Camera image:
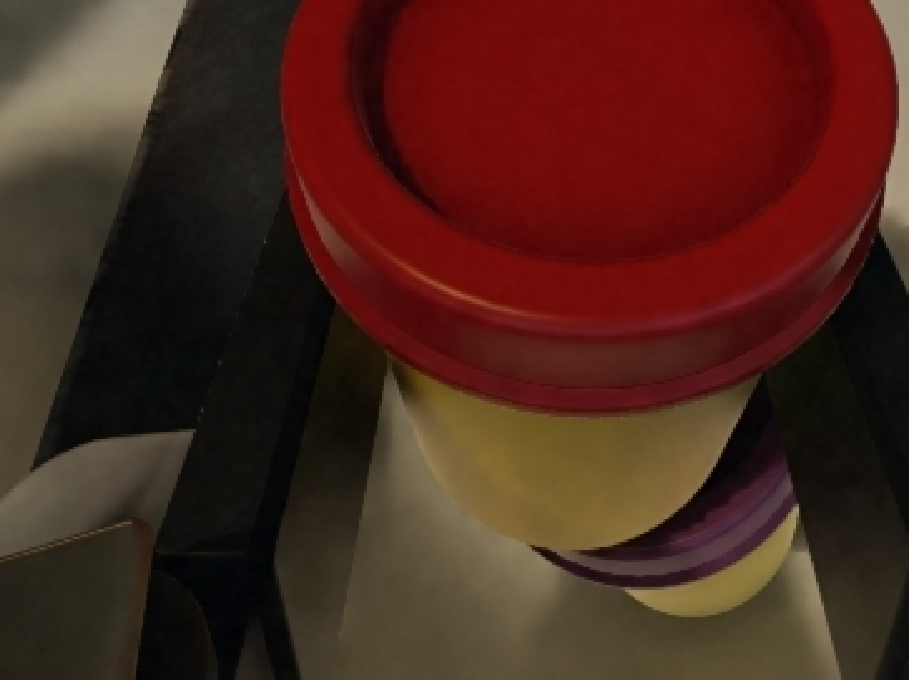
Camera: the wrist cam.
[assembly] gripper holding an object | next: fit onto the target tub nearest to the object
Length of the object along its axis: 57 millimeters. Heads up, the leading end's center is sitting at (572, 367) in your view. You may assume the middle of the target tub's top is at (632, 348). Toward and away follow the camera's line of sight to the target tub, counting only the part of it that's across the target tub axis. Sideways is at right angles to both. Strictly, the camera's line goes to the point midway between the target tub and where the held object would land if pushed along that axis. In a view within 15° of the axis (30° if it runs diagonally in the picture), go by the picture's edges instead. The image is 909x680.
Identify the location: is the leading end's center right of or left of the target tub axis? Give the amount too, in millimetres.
left, 7.3 mm
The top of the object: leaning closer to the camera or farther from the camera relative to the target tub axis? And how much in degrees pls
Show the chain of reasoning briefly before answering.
Leading end at (572, 367)
50 mm back along its center line: (590, 94)
If it were straight, that would be at (429, 93)
The difference has a component of 57.4 px closer to the camera
At about 10.07 px/mm, that's 57.4 / 10.07 = 5.7 mm
Its top leans asin(5.7 / 50) = 7° that way, so its leading end points farther from the camera
Final answer: closer, 7°
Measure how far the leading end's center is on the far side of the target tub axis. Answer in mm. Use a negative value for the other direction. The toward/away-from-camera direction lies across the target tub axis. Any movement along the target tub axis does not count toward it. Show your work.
Leading end at (572, 367), target tub at (632, 348)
Gap along the axis ≈ 16.0 mm
Pushed straight on, it lands at (600, 420)
Its miss has a component of 48.3 px closer to the camera
Scale that way ≈ 7.84 px/mm
Offset = 48.3 / 7.84 = 6.2 mm
Final answer: -6.2
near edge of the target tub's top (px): (722, 533)
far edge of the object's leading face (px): (517, 230)
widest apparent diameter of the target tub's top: 376 px
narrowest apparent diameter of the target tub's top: 353 px
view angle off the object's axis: 22°
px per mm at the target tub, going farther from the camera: 7.5
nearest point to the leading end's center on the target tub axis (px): (609, 290)
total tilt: 14°
